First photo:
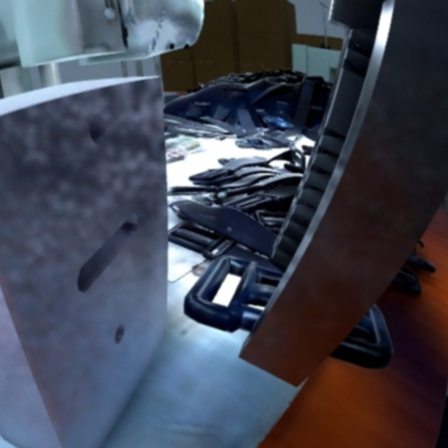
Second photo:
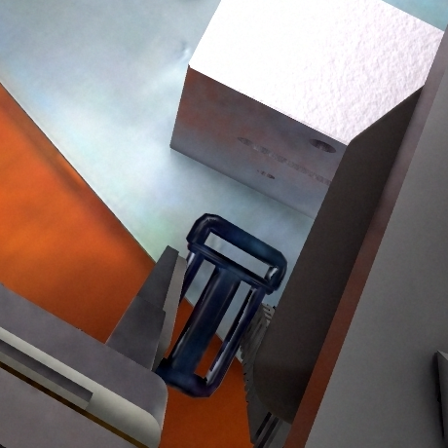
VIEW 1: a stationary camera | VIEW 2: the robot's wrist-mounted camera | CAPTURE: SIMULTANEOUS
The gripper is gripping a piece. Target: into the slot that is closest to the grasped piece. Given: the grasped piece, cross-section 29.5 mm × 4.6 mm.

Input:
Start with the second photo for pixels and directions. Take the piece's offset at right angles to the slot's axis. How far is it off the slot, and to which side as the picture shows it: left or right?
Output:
1.8 mm to the left
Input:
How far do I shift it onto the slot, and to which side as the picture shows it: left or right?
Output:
1.8 mm to the right
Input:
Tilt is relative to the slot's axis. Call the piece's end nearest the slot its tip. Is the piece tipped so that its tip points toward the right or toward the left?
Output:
Its tip points toward the right.
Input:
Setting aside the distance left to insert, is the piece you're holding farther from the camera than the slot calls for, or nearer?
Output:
Farther
